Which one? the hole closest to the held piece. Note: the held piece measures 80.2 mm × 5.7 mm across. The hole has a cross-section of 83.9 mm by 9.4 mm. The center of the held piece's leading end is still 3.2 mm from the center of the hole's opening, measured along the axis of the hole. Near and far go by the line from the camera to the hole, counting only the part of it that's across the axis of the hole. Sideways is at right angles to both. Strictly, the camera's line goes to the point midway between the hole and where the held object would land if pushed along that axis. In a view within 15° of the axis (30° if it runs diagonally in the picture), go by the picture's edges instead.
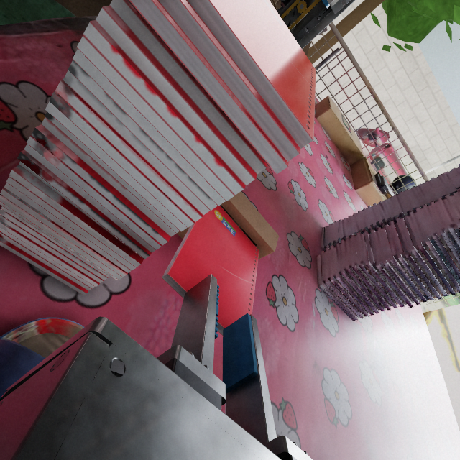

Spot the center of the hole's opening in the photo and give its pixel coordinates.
(229, 219)
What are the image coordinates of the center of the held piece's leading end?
(233, 224)
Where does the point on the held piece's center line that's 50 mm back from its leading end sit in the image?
(226, 251)
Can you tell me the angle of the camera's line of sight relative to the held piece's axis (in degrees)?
29 deg
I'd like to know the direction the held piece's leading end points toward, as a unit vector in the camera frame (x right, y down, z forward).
[0.15, -0.48, 0.86]
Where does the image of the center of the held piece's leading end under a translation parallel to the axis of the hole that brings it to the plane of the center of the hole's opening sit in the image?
(234, 223)
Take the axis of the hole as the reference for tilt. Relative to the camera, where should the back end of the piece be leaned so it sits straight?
Away from the camera
